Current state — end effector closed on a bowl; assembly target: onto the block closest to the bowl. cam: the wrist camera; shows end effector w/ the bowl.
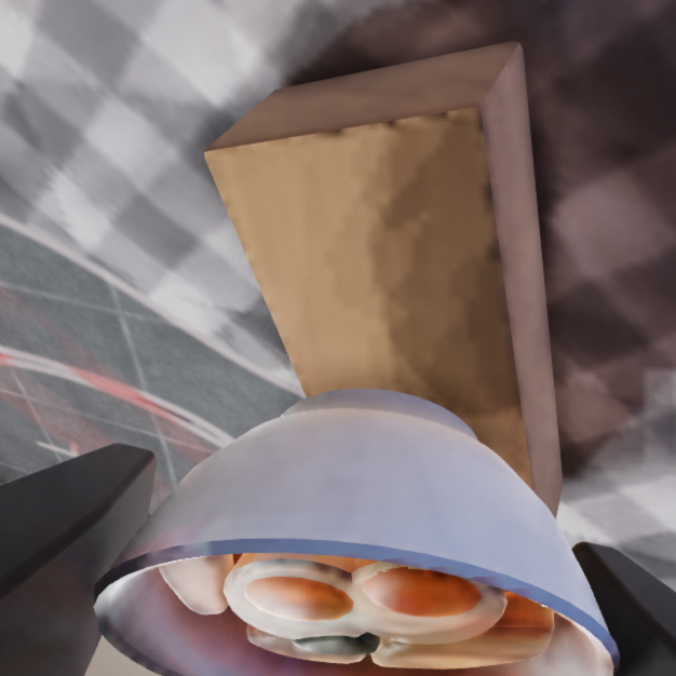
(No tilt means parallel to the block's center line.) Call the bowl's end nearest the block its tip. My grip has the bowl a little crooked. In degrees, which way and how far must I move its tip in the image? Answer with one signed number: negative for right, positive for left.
-16°

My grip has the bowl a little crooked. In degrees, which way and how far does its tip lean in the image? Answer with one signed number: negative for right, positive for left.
16°
